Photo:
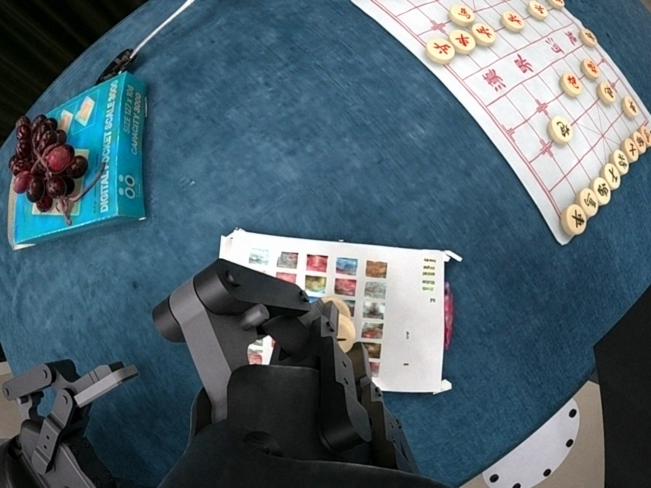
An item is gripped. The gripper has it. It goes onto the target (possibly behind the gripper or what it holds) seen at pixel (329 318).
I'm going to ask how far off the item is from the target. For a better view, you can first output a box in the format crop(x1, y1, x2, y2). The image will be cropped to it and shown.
crop(270, 280, 380, 390)
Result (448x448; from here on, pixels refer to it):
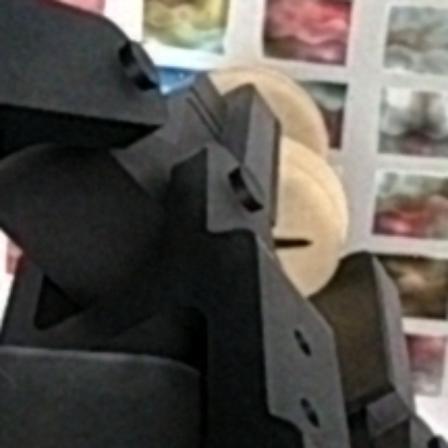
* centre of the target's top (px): (242, 155)
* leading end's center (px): (260, 205)
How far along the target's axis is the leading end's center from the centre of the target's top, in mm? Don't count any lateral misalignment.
Can't tell exactly from nearly end-on: roughly 0 to 15 mm. A look from the side would settle it.
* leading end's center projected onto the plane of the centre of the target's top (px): (261, 197)
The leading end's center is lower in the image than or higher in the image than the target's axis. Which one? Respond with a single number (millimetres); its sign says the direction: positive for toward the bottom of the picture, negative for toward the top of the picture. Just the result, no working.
6
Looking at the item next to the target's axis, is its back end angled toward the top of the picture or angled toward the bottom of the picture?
down
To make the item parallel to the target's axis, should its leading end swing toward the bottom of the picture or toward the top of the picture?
down
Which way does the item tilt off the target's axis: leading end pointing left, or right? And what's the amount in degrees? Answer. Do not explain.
9° right
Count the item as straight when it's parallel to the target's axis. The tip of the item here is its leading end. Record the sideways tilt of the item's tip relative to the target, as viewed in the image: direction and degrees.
Right, 9°
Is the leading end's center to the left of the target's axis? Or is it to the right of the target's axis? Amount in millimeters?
3 mm right
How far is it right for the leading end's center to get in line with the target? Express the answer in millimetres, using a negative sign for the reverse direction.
-3
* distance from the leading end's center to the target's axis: 7 mm
